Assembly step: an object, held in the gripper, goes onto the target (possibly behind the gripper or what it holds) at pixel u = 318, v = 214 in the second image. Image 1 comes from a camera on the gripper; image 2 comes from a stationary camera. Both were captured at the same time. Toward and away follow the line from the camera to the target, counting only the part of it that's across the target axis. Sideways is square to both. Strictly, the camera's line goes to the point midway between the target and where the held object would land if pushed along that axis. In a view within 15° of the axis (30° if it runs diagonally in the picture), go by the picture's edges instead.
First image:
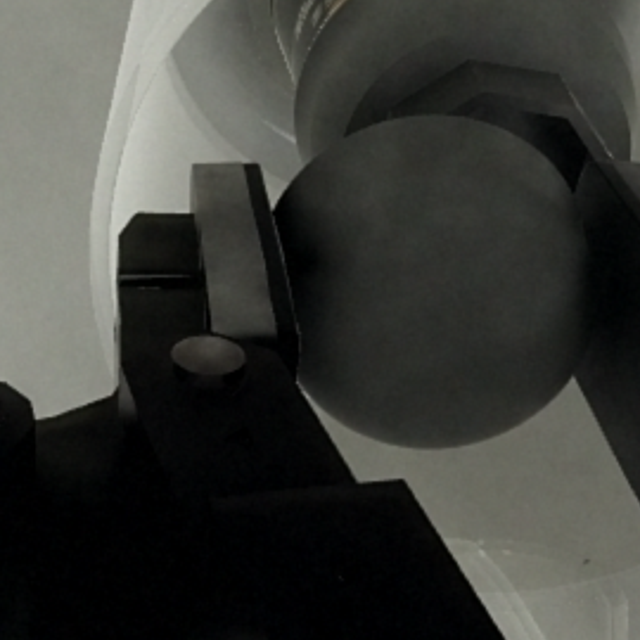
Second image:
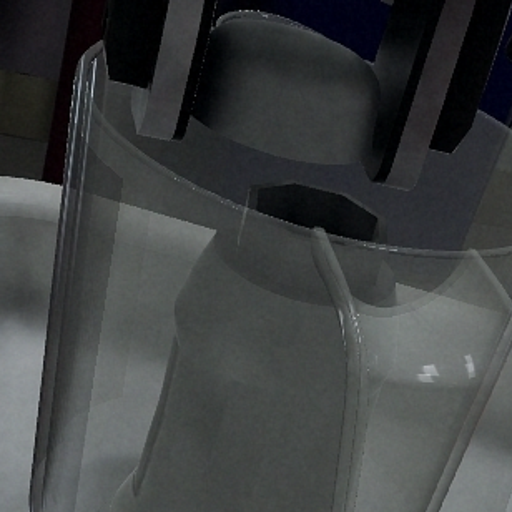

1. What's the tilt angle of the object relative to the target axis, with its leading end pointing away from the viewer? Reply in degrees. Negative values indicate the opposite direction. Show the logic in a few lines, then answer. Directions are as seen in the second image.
Leading end at [278, 121]
10 mm back along its center line: [294, 62]
If it were straight, that would be at [292, 63]
The difference has a component of 0.7 px away from the viewer
At about 2.06 px/mm, that's 0.7 / 2.06 = 0.3 mm
Its back end leans asin(0.3 / 10) = 2° that way, so its leading end points toward the viewer
So: -2
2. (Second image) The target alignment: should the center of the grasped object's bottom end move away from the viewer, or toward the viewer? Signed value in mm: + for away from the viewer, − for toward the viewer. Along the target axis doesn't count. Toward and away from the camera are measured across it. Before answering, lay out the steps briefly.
The second image: leading end at [278, 121], target at [318, 214]
The first image: leading end at [421, 265], target at [499, 201]
Let g be the gap along the axis, d the offset away from the second image's camera, and s the offset to the right in the second image
s ≈ -10.0 mm
In the second image it looks 12.4 mm out along the axis: 0.92 g + 0.4 d + 0.01 s = 12.4
In the first image it looks 3.0 mm out along the axis: 0.49 g - 0.68 d + 0.54 s = 3.0
Solving: g = 14.4 mm, d = -2.0 mm
So: 2.0
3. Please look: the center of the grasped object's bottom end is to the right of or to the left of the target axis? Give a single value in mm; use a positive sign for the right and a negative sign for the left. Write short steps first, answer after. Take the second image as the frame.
Leading end at [278, 121], target at [318, 214]
Gap along the axis ≈ 14.4 mm
Pushed straight on, it lands at [257, 202]
Its miss has a component of 61.9 px to the left
Scale that way ≈ 6.17 px/mm
Offset = 61.9 / 6.17 = 10.0 mm
So: -10.0
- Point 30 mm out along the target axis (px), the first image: [564, 360]
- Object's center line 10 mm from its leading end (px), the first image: [440, 318]
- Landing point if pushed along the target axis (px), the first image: [400, 196]
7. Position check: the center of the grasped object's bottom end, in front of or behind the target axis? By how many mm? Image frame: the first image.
4.3 mm in front
